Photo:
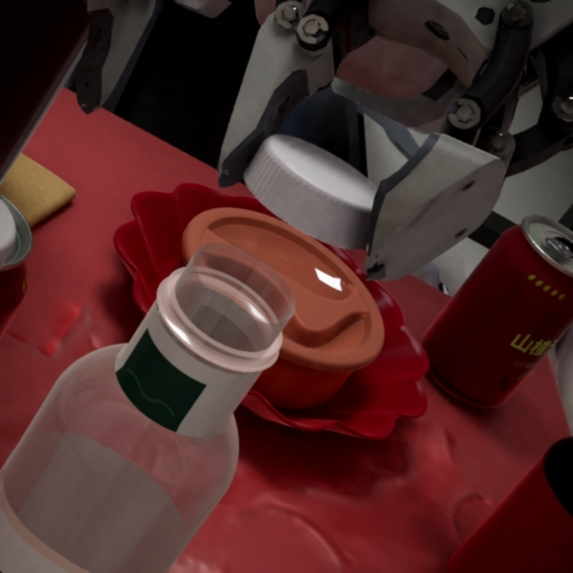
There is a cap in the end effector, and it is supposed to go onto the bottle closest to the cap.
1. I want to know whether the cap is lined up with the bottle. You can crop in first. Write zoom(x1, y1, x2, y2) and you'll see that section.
zoom(130, 80, 440, 390)
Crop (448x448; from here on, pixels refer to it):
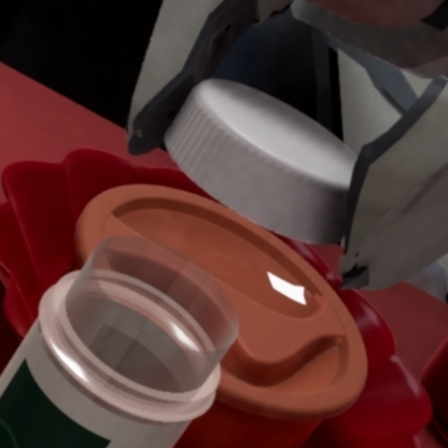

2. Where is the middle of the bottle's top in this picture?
[138, 333]

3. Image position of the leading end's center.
[253, 187]

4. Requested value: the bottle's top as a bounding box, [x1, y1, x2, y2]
[52, 267, 221, 402]

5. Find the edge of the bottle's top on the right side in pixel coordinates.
[218, 387]

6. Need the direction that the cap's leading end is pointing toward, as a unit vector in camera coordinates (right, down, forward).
[-0.48, 0.80, 0.35]

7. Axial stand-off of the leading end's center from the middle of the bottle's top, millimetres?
44.2 mm

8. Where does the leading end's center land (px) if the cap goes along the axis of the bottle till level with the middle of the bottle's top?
[148, 342]

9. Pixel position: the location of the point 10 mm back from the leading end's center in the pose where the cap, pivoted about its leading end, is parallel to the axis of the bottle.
[279, 149]

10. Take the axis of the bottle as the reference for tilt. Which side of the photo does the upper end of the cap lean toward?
The left.

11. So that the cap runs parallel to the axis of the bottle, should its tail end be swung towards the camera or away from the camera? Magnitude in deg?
9° towards

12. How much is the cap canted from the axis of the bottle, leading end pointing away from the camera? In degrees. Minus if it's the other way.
-9

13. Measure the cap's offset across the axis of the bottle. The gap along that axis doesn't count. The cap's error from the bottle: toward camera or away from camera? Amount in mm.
Toward camera, 0.9 mm.

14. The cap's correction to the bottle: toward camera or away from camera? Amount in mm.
Away from camera, 0.9 mm.

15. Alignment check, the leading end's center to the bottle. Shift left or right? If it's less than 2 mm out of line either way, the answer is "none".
Left
